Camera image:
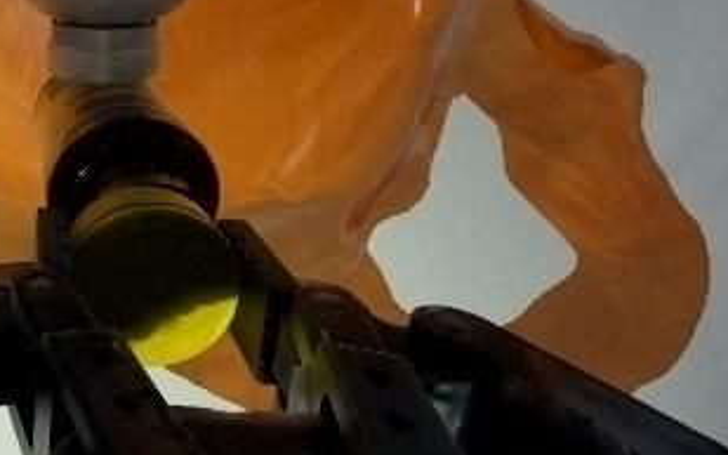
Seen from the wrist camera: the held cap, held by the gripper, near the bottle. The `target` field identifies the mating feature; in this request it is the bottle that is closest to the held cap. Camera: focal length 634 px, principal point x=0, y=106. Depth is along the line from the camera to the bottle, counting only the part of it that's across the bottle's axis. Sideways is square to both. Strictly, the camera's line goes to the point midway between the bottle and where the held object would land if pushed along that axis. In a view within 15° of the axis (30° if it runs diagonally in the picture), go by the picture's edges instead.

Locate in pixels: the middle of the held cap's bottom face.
x=141, y=261
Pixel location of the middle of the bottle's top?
x=152, y=242
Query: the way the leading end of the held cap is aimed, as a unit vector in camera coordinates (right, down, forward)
[0.03, -0.25, 0.97]
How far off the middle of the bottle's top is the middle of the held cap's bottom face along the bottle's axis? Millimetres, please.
3.8 mm
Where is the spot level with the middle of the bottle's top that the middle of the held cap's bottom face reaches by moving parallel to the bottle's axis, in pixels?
x=137, y=253
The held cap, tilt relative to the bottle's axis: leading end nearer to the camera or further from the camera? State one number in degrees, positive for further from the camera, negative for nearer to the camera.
3
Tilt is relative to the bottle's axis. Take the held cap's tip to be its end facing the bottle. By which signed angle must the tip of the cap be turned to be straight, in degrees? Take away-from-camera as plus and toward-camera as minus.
-3°
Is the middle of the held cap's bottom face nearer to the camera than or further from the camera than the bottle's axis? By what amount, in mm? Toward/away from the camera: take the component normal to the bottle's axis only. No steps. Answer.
Further, 1.5 mm
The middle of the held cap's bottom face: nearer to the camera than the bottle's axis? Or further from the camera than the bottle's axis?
Further
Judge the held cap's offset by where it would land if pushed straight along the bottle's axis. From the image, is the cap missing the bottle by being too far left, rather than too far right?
Yes
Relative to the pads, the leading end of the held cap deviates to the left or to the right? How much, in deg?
0°
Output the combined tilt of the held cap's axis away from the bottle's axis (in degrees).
3°
